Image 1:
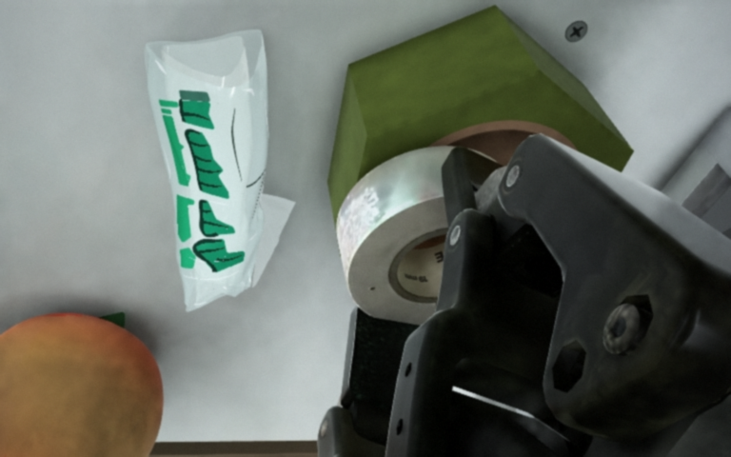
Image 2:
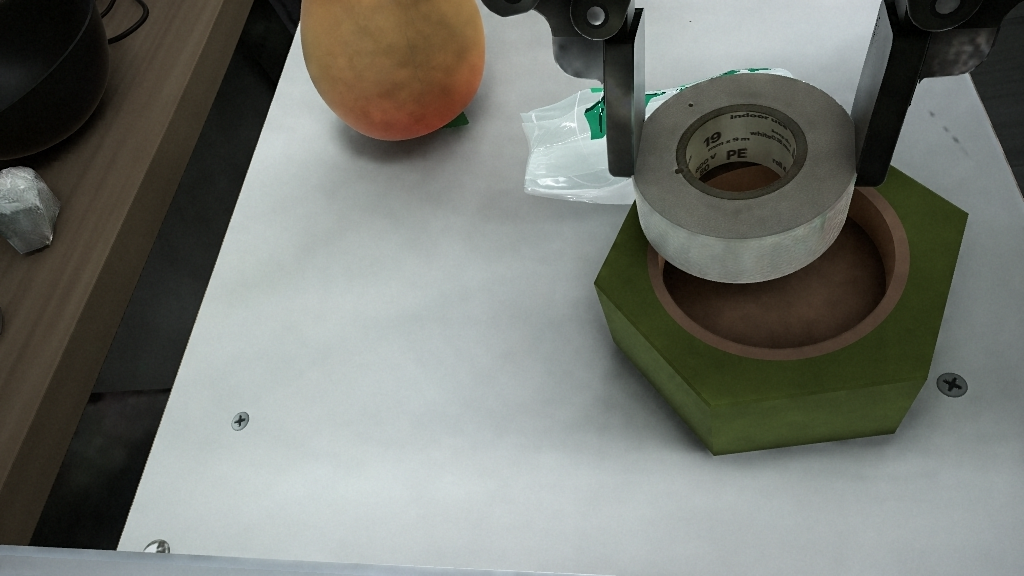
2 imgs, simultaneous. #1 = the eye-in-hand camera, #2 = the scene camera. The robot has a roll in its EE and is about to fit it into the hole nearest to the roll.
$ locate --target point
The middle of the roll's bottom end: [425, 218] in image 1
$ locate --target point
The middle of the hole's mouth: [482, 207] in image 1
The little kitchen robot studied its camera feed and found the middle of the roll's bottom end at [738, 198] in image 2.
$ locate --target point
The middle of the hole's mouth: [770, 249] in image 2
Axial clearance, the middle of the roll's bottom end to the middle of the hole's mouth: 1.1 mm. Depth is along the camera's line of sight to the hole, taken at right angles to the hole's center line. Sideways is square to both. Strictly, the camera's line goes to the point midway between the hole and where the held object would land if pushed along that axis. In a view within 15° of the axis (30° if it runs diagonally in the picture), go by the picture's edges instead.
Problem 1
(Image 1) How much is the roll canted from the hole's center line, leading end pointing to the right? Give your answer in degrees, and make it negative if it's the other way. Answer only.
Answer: -1
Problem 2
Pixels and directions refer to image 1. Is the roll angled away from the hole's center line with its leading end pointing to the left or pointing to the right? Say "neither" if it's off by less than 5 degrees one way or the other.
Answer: neither
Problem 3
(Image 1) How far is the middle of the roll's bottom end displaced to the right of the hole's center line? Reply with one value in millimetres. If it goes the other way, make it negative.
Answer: -17.2
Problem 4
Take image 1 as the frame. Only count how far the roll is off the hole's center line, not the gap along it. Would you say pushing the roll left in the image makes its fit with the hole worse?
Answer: Yes
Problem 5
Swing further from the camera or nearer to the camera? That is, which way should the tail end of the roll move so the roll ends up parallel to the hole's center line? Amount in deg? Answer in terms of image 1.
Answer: 0 degrees
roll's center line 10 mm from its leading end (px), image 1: [434, 242]
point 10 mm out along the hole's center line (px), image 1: [492, 230]
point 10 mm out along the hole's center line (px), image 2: [772, 226]
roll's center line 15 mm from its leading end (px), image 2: [739, 162]
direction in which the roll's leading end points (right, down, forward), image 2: [0.27, 0.50, 0.83]
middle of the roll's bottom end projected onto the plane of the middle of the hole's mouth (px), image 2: [738, 200]
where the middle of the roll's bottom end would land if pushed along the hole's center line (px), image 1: [424, 216]
